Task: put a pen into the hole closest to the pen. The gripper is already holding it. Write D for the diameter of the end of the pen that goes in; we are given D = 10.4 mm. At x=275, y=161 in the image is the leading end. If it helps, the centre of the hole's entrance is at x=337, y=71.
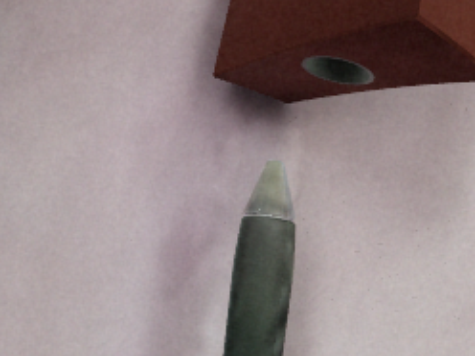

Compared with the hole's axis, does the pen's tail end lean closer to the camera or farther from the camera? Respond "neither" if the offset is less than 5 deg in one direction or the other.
neither
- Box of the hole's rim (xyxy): [306, 57, 369, 83]
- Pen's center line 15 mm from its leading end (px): x=266, y=246
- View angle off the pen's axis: 79 deg
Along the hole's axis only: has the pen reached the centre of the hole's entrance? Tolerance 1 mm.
No
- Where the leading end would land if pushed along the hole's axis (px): x=295, y=61
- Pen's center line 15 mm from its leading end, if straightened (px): x=258, y=244
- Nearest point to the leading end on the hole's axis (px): x=318, y=170
